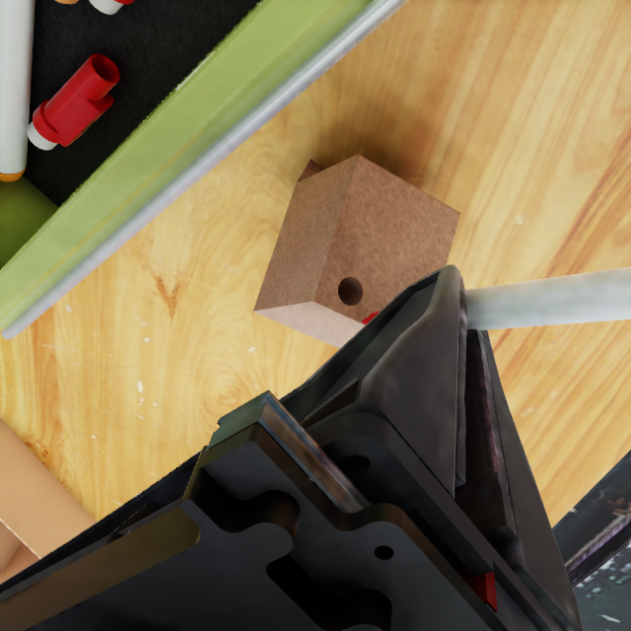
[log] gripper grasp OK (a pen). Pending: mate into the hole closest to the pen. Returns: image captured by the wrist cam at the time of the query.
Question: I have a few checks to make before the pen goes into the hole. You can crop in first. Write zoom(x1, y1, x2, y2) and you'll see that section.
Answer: zoom(290, 250, 420, 380)
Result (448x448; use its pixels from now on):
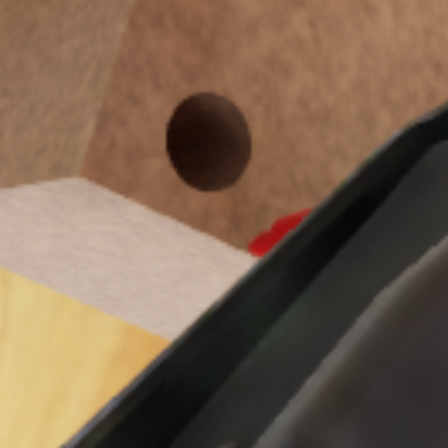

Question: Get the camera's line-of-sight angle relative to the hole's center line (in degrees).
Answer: 32 degrees

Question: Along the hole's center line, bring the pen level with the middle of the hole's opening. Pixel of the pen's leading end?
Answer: (240, 248)

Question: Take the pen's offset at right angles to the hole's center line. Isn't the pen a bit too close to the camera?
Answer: No

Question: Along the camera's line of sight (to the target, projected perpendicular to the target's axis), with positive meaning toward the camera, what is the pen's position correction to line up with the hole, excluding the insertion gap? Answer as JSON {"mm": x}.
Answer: {"mm": 1.6}

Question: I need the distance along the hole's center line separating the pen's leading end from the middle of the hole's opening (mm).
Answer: 1.9 mm

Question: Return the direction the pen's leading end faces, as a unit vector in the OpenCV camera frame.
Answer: [-0.54, 0.07, 0.84]

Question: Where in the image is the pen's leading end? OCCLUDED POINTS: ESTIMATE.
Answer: (253, 247)

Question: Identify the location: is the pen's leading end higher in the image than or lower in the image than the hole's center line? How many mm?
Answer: lower, 8.8 mm

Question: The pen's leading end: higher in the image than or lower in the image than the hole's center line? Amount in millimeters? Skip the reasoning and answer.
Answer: lower, 8.8 mm

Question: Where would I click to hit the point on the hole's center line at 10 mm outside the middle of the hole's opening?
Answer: (276, 130)

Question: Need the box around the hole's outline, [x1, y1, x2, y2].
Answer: [166, 92, 251, 192]

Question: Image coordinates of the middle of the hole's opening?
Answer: (209, 142)

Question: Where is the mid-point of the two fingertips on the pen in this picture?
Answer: (430, 256)

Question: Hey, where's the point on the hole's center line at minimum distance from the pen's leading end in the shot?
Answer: (221, 140)
